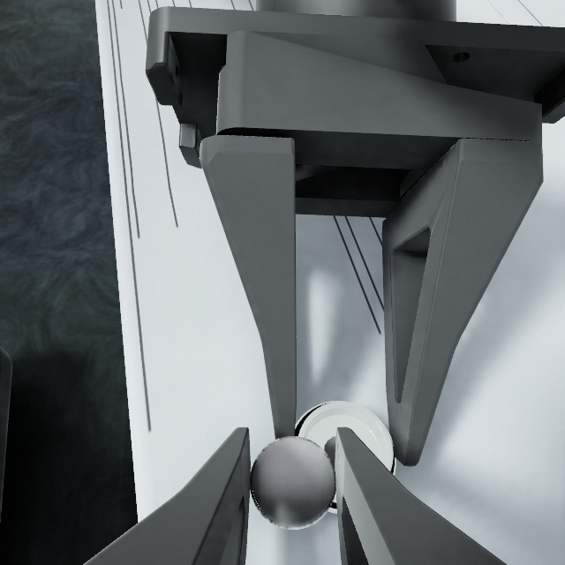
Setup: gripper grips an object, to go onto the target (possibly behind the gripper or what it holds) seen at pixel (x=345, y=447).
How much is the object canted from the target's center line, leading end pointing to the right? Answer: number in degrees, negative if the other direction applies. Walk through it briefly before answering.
Leading end at [292, 481]
10 mm back along its center line: [293, 477]
If it were straight, that would be at [296, 473]
The difference has a component of 2.9 px to the left
At about 4.6 px/mm, that's 2.9 / 4.6 = 0.6 mm
Its upper end leans asin(0.6 / 10) = 3° that way, so its leading end points to the right
Answer: 3
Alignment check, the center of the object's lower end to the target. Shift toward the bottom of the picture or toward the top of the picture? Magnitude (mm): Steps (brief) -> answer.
Leading end at [292, 481], target at [345, 447]
Gap along the axis ≈ 7.5 mm
Pushed straight on, it lands at [290, 487]
Its miss has a component of 40.7 px toward the bottom of the picture
Scale that way ≈ 4.13 px/mm
Offset = 40.7 / 4.13 = 9.9 mm
Answer: 9.9 mm up
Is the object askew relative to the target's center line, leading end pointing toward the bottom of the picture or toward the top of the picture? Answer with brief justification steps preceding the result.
Leading end at [292, 481]
10 mm back along its center line: [293, 477]
If it were straight, that would be at [296, 473]
The difference has a component of 4.4 px toward the bottom of the picture
At about 4.88 px/mm, that's 4.4 / 4.88 = 0.9 mm
Its upper end leans asin(0.9 / 10) = 5° that way, so its leading end points toward the top of the picture
Answer: up
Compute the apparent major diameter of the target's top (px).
102
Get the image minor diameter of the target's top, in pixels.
93
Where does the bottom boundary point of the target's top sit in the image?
[349, 500]
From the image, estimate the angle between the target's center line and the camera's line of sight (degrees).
17
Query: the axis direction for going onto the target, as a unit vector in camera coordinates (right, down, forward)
[-0.05, 0.54, 0.84]
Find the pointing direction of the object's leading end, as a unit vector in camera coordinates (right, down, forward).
[0.02, 0.46, 0.89]
